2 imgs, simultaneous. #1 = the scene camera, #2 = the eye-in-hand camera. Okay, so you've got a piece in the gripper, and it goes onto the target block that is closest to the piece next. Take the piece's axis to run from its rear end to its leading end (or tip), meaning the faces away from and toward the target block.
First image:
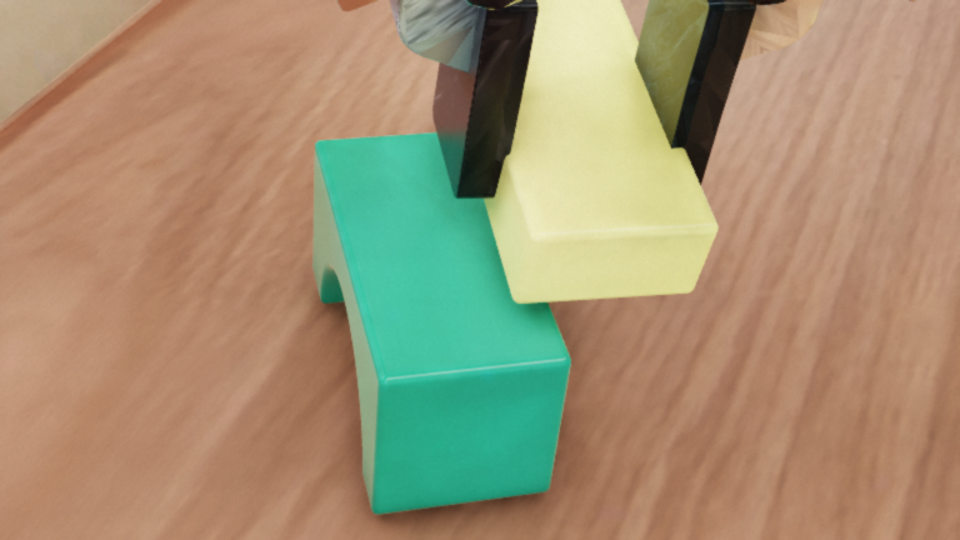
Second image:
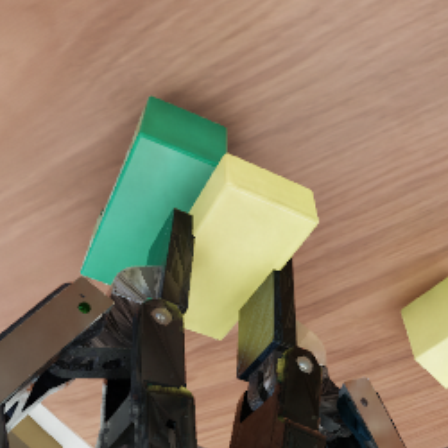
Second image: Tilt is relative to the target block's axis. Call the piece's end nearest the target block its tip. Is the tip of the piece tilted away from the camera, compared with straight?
No
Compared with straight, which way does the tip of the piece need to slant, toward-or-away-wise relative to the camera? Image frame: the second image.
Away from the camera
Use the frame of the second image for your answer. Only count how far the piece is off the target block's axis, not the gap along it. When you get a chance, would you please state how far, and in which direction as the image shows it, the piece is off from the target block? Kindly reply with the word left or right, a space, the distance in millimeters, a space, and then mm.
right 24.6 mm
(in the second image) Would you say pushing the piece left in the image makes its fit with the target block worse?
No
